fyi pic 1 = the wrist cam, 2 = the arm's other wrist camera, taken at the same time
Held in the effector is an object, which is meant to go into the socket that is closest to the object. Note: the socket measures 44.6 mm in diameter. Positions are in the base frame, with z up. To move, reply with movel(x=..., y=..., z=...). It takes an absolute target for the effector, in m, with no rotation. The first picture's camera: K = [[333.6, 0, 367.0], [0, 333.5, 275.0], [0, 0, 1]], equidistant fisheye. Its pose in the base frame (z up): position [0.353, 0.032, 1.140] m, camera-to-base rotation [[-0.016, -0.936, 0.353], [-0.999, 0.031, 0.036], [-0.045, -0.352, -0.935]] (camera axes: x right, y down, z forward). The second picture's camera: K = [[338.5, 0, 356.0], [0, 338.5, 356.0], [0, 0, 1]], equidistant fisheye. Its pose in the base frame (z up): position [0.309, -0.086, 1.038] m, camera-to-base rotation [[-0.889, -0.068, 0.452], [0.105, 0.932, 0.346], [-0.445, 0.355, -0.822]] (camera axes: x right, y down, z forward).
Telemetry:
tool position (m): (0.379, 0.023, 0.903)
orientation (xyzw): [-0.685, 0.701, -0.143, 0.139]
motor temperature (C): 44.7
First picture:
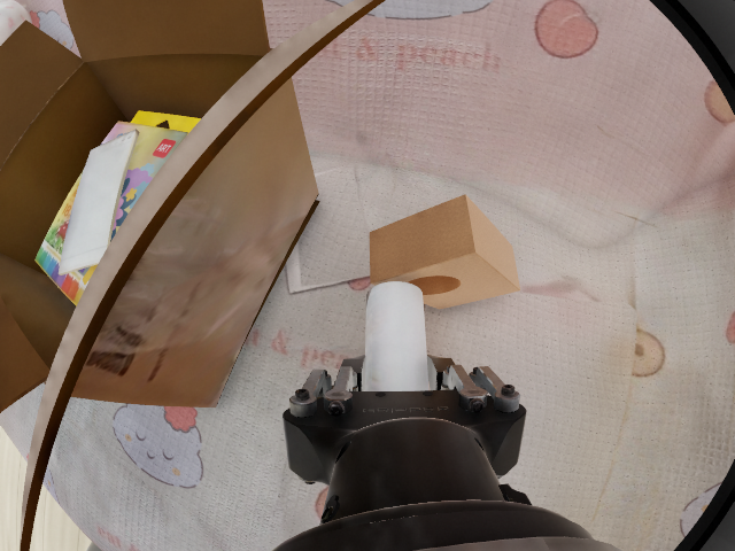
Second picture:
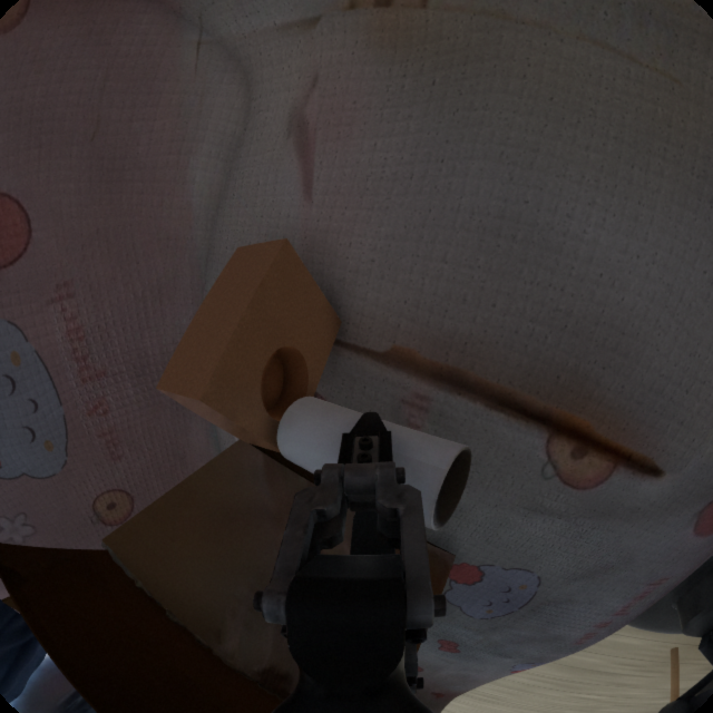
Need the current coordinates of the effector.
(0.379, 0.023, 0.903)
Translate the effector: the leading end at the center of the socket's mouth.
movel(x=0.387, y=-0.006, z=0.901)
